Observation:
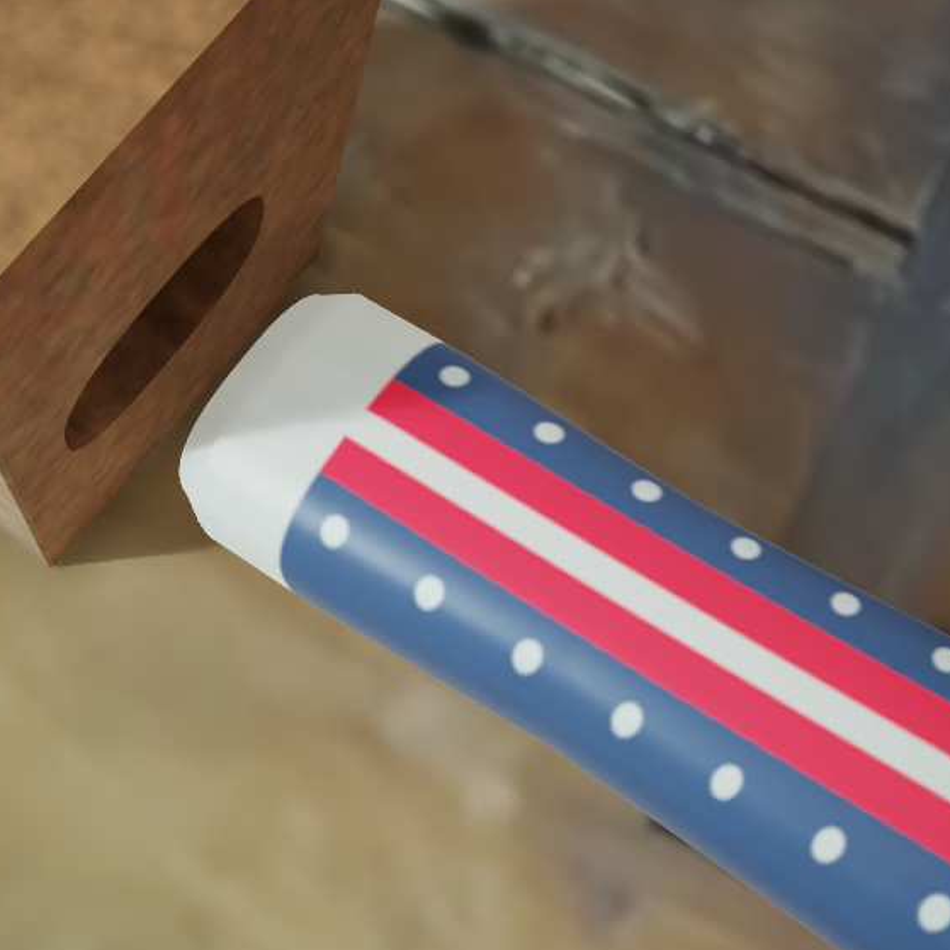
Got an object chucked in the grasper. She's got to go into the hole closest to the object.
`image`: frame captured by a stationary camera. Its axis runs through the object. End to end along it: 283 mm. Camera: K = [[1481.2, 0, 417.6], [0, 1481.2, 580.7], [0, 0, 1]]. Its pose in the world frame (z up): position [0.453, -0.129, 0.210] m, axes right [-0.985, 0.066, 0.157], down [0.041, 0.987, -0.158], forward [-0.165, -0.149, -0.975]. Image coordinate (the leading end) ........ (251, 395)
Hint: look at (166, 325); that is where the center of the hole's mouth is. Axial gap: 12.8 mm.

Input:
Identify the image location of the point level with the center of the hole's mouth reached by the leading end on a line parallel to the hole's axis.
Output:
(159, 323)

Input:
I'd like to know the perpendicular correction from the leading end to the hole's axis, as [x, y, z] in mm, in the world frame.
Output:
[-0.8, -0.9, -3.6]

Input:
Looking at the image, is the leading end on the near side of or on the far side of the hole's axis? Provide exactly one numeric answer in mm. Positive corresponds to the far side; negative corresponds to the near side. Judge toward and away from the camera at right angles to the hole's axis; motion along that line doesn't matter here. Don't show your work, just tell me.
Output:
-3.7

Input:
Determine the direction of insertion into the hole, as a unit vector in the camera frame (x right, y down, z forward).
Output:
[-0.79, -0.62, -0.03]

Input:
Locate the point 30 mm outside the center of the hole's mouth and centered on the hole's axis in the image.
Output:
(377, 490)

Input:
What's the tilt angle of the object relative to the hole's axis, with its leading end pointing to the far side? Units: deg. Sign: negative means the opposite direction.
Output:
19

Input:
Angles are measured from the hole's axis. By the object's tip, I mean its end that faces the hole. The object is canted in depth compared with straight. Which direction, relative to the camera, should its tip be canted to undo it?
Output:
Toward the camera

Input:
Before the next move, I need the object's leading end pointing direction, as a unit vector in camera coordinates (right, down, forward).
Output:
[-0.80, -0.52, 0.31]

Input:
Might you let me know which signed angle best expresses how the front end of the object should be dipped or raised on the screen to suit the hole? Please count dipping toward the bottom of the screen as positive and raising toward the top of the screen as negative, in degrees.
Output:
-5°

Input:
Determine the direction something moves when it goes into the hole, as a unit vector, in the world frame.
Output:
[0.75, -0.66, 0.00]

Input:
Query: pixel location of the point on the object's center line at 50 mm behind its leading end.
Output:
(634, 636)

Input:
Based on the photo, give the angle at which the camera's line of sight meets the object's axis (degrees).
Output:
63°

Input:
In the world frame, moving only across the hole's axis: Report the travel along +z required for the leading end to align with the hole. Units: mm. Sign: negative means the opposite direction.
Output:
-3.6
